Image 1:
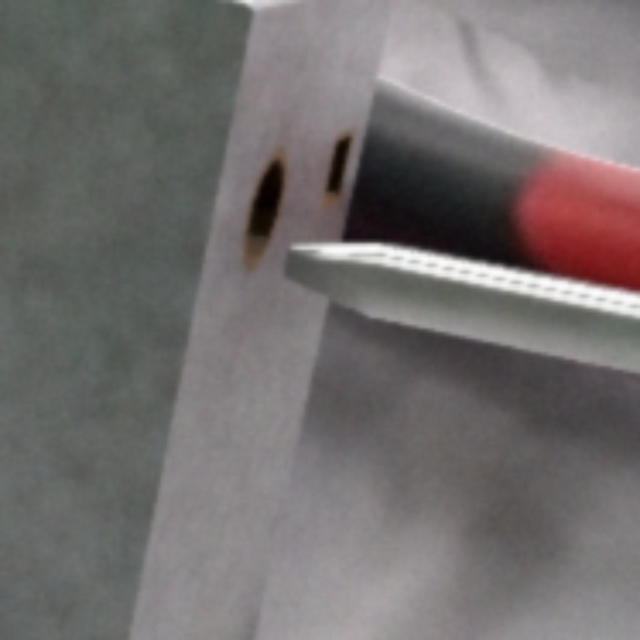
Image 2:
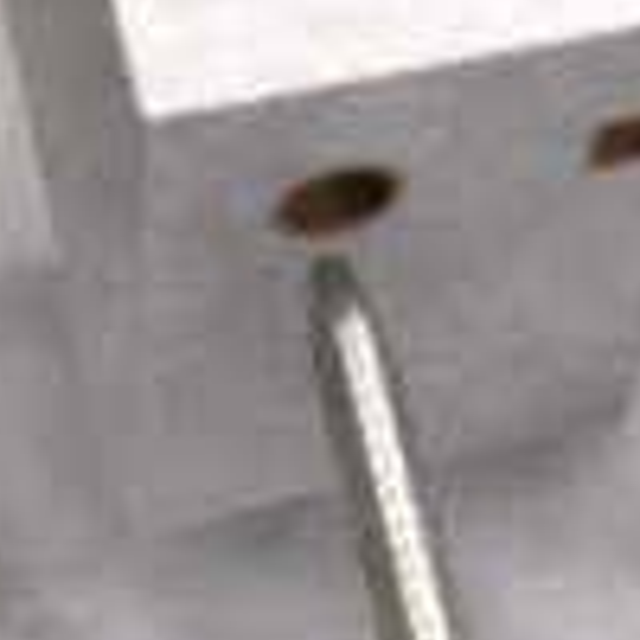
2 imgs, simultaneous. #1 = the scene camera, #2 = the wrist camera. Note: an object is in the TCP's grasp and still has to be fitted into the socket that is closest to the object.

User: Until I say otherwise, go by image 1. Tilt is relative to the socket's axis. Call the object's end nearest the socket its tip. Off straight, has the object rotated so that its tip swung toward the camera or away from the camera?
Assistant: Away from the camera

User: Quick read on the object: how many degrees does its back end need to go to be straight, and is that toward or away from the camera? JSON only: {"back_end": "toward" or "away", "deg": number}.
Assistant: {"back_end": "away", "deg": 3}

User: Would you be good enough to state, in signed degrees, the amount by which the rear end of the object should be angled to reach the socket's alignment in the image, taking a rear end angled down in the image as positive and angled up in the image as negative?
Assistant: +4°

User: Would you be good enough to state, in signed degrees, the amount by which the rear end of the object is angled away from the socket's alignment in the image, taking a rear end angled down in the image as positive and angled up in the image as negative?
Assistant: -4°

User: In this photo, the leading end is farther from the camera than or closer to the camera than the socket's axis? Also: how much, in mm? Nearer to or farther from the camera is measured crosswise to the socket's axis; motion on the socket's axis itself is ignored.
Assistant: 0 mm

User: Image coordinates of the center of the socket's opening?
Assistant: (265, 209)

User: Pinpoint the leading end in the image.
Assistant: (290, 261)

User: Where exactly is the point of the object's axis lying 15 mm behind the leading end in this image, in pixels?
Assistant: (510, 306)

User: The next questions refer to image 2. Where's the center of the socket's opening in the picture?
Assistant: (338, 201)

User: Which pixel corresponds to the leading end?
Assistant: (327, 263)

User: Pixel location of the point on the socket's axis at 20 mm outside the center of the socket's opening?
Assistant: (423, 495)

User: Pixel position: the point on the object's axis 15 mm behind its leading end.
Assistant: (382, 477)

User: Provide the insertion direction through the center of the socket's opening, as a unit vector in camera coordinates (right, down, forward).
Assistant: [-0.32, -0.78, 0.54]

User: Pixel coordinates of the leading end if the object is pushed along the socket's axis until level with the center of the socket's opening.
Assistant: (317, 226)

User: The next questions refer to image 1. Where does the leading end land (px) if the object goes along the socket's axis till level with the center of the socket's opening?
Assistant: (252, 251)
